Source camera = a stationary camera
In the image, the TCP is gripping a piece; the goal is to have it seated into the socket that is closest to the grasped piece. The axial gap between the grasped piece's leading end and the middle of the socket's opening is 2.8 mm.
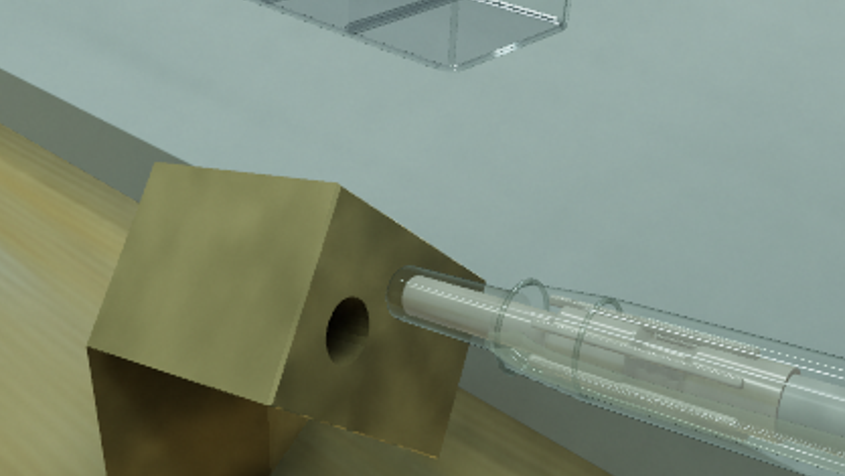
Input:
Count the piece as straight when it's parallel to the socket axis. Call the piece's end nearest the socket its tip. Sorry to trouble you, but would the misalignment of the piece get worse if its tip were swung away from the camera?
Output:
Yes
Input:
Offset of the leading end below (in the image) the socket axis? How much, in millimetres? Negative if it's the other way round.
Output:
-6.0
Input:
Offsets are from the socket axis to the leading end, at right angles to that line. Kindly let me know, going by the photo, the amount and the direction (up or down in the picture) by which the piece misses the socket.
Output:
Up, 6.0 mm
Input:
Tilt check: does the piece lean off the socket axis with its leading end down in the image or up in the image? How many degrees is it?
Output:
4° up
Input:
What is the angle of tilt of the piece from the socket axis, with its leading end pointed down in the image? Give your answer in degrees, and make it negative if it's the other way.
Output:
-4
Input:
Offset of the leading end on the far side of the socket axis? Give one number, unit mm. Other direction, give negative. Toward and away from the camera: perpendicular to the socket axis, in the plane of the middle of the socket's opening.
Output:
4.7
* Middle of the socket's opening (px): (348, 331)
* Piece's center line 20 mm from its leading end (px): (547, 334)
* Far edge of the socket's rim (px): (368, 334)
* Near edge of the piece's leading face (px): (384, 286)
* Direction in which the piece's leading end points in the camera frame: [-0.73, -0.15, 0.67]
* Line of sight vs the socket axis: 54°
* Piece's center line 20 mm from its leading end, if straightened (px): (553, 321)
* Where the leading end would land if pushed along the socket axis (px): (381, 286)
